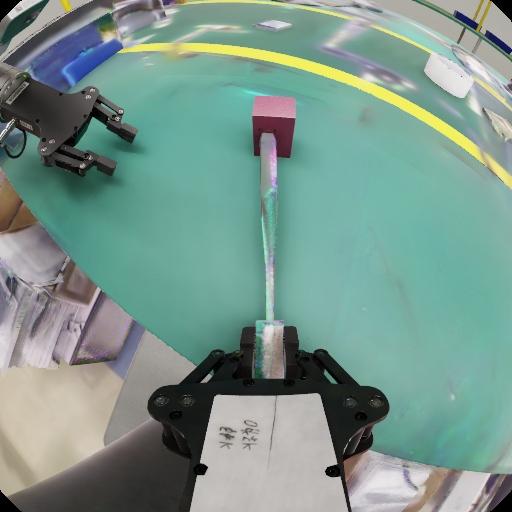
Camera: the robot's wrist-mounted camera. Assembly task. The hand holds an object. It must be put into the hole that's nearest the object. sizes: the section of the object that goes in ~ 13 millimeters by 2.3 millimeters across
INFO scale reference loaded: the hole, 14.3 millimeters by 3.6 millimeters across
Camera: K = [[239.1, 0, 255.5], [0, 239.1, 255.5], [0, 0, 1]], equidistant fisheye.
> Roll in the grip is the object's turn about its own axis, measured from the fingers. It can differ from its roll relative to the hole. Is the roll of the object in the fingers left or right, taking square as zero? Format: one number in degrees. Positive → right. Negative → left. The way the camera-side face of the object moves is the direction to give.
9
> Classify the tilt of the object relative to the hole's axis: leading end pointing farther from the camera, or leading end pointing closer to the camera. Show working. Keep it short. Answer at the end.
If it were straight, the object would be seen about 42° from end-on
It's seen about 47° from end-on
Its back end leans 47 - 42 = 5° farther from the camera, so its leading end points closer to the camera
=> closer
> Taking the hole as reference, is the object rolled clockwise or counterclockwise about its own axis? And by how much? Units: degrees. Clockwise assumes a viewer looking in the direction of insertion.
clockwise, 7 degrees
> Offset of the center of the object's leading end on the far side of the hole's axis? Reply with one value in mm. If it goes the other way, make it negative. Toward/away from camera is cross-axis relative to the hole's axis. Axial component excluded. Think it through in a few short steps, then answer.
Leading end at (267,133), hole at (266,130)
Gap along the axis ≈ 2.0 mm
Pushed straight in, it lands at (267,132)
Its miss has a component of 1.8 px farther from the camera
Scale that way ≈ 0.87 px/mm
Offset = 1.8 / 0.87 = 2.1 mm
=> 2.1
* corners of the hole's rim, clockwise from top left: (258,128), (275,129), (275,132), (258,131)
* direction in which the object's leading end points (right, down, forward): [0.01, -0.97, 0.24]
